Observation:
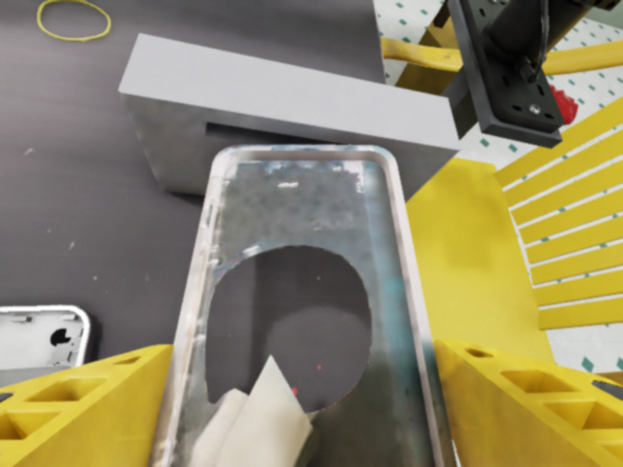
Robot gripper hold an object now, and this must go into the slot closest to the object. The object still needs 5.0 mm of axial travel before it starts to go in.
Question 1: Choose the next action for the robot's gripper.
Swing the object's tail end 6° farther from the camera, pivoting on its leading end. Twist it 12° clockwise, as seen from its tail end. Shift the object 5 mm left. Then push it straight in.
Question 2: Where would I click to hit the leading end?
(305, 151)
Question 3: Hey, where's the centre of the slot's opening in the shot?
(293, 142)
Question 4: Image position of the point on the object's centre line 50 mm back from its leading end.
(304, 247)
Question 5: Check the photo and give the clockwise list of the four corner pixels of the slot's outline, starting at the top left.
(202, 121), (377, 149), (369, 160), (204, 135)
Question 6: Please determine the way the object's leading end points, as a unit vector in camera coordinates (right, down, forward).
[-0.01, -0.87, 0.50]
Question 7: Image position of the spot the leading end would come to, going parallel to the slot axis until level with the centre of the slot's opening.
(305, 142)
